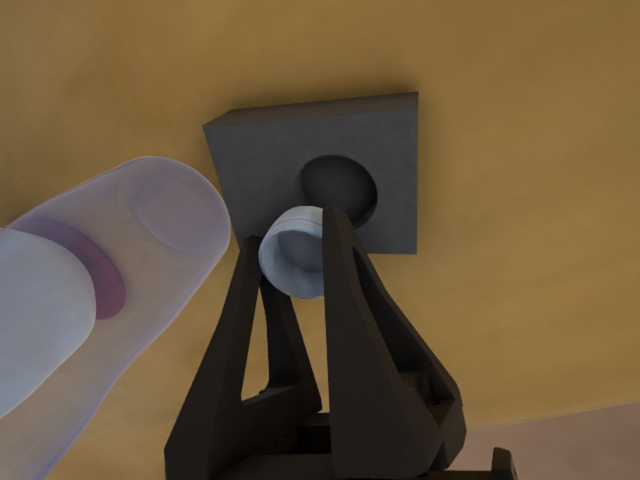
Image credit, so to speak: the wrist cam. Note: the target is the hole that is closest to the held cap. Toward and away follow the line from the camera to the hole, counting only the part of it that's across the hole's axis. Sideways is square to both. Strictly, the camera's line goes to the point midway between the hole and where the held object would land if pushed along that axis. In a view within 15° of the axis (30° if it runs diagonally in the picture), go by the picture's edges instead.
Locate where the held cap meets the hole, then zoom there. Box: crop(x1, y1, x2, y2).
crop(220, 100, 470, 350)
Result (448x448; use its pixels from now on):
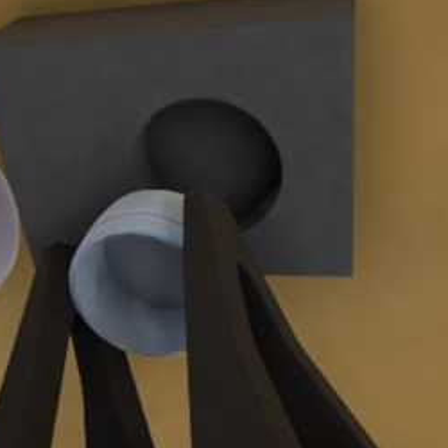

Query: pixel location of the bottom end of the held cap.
[165, 252]

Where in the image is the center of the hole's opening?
[205, 172]

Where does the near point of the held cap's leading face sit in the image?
[192, 195]

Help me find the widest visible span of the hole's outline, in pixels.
154 px

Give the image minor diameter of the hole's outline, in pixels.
136 px

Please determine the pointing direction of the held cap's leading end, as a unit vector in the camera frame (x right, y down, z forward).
[0.26, -0.48, 0.84]

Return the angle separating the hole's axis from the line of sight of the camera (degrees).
28°

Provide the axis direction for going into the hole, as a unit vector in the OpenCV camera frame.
[0.23, -0.53, 0.81]

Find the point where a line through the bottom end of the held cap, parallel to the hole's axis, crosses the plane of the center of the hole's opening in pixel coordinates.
[175, 232]

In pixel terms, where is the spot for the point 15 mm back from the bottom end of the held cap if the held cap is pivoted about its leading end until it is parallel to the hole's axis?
[148, 291]

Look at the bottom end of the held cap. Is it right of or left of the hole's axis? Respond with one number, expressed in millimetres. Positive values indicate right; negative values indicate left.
-0.5

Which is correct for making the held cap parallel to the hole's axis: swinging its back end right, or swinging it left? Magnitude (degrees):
Right, 3°

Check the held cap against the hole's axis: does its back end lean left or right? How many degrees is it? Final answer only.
Left, 3°

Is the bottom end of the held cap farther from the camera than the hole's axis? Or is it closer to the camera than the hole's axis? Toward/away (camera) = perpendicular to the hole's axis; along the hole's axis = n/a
Farther

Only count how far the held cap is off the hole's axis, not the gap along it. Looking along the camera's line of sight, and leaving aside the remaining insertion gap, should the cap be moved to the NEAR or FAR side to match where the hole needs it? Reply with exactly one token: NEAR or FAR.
NEAR

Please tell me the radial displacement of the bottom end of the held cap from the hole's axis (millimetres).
18.2 mm
